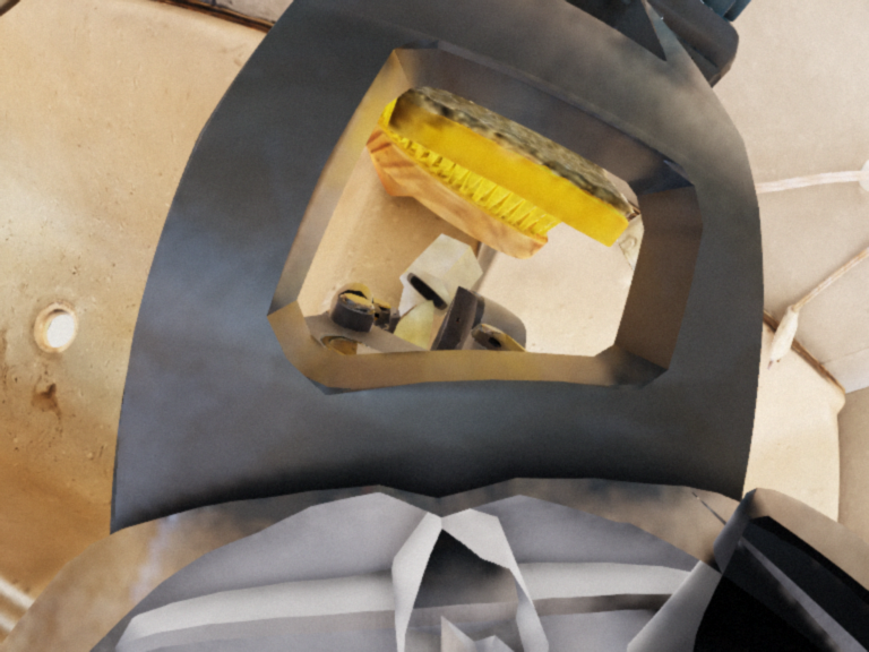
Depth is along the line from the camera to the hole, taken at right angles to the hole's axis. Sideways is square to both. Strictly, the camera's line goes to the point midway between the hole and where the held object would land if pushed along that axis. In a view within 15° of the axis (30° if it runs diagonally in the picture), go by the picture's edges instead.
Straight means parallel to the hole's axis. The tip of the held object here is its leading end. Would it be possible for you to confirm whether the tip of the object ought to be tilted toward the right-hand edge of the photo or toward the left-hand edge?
It ought to be tilted toward the right-hand edge.

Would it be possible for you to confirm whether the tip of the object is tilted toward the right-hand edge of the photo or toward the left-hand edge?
It is tilted toward the left-hand edge.

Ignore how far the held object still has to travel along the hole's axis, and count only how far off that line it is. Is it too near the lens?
No

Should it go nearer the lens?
Yes

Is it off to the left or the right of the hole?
right

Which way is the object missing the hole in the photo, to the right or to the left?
It's missing it to the right.

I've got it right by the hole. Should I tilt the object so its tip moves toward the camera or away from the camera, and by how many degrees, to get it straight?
Tip away from the camera, 10°

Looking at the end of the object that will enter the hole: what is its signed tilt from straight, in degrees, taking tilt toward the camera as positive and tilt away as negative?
10°
